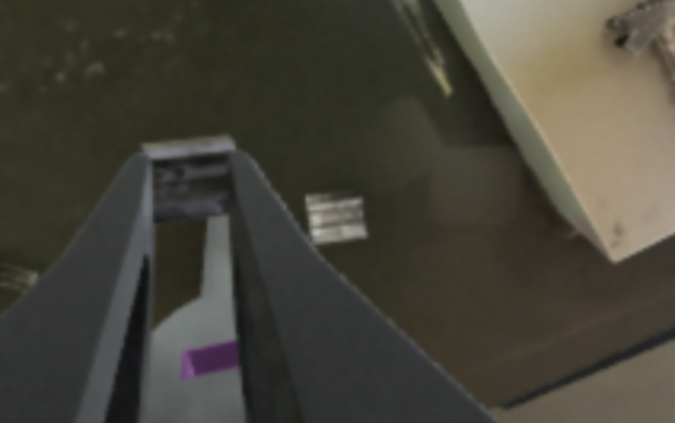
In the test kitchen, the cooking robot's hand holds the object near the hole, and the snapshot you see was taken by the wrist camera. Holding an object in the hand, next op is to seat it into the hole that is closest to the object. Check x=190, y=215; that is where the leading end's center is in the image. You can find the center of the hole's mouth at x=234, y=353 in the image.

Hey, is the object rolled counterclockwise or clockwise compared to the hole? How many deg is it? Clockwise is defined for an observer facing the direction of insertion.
counterclockwise, 12 degrees

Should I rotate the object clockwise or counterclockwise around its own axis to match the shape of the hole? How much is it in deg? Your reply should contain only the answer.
clockwise, 12 degrees

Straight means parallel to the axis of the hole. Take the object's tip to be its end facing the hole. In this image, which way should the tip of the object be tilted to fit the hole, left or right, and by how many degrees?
Right, 14 degrees

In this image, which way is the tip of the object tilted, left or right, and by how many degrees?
Left, 14 degrees

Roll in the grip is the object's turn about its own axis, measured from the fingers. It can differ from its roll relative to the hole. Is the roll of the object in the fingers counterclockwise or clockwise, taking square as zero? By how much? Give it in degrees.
counterclockwise, 11 degrees

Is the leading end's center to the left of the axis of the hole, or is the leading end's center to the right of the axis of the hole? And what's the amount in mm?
left, 0.2 mm

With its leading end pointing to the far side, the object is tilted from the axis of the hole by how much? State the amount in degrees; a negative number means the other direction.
4

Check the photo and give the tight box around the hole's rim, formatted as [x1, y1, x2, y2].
[186, 330, 284, 377]

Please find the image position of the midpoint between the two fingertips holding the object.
x=190, y=180

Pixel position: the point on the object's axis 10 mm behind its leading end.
x=188, y=162

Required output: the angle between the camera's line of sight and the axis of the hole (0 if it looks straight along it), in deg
52 degrees

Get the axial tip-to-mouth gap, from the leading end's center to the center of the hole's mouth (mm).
28.1 mm

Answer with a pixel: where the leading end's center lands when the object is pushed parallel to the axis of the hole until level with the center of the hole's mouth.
x=233, y=355

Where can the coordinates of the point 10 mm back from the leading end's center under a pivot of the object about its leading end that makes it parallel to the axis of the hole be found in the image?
x=174, y=163
